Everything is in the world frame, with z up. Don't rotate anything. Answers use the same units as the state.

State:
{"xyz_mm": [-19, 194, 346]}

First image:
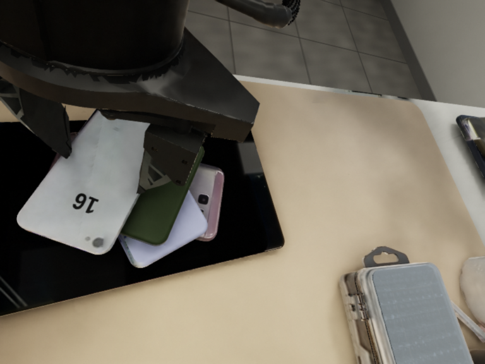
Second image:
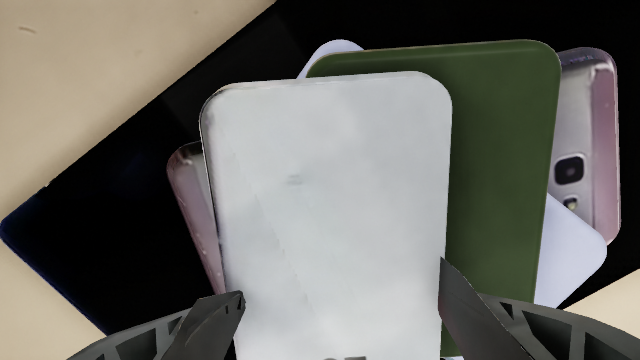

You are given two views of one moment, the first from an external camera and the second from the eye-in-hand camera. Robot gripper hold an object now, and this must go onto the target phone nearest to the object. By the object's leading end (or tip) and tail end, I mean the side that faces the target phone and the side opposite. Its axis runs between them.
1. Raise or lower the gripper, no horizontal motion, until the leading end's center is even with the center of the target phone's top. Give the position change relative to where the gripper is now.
[0, 0, -3]
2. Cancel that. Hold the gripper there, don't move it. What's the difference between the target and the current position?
[0, 0, 0]
